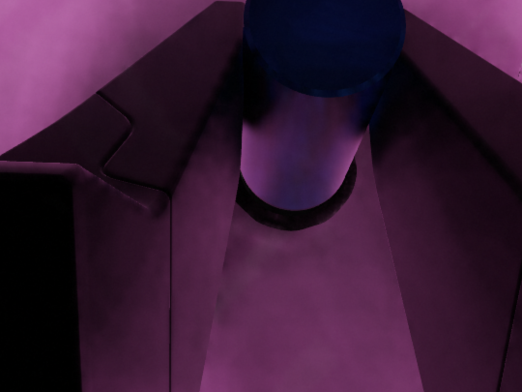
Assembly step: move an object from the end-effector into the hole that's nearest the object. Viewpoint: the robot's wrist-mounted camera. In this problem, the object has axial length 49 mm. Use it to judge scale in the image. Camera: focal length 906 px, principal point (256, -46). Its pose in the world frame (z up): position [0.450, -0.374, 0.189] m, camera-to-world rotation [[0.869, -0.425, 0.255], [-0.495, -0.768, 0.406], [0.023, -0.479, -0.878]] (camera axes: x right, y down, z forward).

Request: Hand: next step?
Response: Move the object 4.6 mm away from the camera. Then slide it straight in.

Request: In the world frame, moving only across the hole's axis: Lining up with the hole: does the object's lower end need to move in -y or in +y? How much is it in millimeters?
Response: +y, 3.6 mm

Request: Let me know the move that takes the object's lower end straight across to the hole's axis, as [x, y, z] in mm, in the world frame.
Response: [3.0, 3.6, 0.0]

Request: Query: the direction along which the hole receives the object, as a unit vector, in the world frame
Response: [0.00, 0.00, -1.00]

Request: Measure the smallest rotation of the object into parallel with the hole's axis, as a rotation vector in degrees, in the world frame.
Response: [-1, 0, 0]

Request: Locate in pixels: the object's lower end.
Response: (293, 155)

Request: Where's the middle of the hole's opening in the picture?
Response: (290, 164)

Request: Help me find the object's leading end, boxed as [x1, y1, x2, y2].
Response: [238, 103, 348, 211]

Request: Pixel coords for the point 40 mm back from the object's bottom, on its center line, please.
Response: (316, 53)

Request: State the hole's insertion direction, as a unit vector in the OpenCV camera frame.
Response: [-0.02, 0.48, 0.88]

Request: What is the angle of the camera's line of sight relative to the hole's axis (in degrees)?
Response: 15.9°

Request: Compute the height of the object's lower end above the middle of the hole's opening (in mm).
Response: 21.1 mm

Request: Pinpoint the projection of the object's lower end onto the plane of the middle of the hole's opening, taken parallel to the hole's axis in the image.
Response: (285, 191)

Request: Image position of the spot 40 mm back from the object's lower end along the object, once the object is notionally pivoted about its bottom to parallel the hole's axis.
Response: (315, 50)
